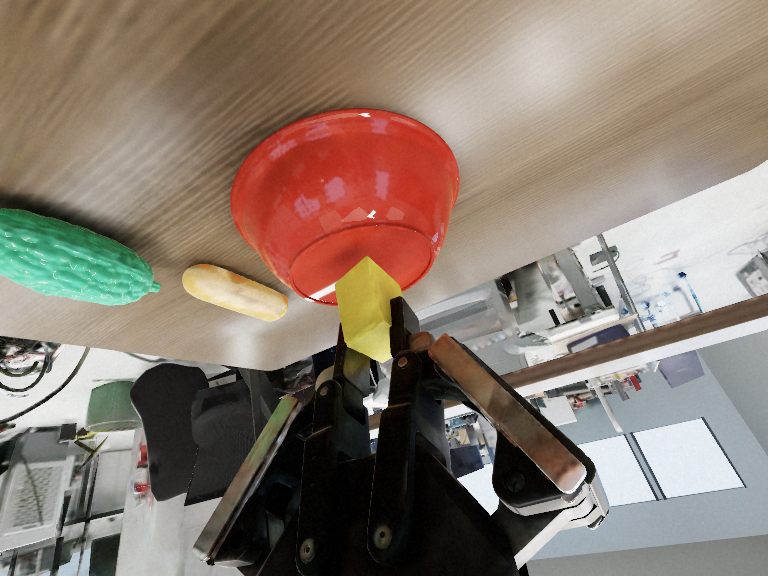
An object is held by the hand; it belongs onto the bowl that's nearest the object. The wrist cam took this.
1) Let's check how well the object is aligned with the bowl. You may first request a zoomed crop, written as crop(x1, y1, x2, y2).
crop(220, 90, 500, 370)
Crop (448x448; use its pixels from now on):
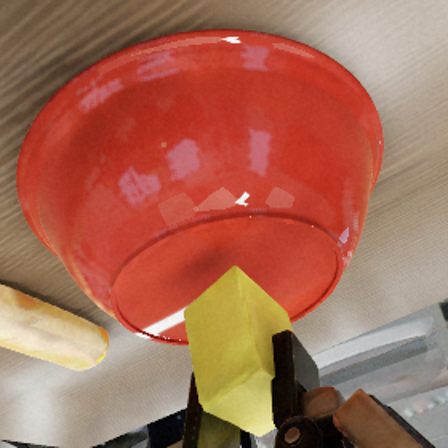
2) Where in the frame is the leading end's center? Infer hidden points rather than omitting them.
(237, 311)
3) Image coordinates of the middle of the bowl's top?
(230, 289)
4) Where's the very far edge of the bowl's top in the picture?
(240, 336)
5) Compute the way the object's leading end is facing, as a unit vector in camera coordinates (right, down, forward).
[-0.22, -0.83, 0.51]
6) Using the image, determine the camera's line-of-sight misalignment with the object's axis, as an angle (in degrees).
57.9
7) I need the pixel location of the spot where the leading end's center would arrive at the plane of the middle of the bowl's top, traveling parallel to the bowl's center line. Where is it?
(226, 261)
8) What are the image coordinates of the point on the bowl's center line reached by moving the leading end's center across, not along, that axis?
(240, 336)
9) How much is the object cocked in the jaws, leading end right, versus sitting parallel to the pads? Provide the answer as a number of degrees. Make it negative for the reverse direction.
-1.2
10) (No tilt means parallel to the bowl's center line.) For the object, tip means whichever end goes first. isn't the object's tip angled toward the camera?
no
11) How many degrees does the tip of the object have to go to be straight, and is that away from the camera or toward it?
3.9°, toward the camera
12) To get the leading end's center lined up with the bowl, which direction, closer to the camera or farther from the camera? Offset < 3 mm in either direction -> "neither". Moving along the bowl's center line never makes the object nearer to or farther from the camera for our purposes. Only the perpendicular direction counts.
farther
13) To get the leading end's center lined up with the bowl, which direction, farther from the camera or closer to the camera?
farther
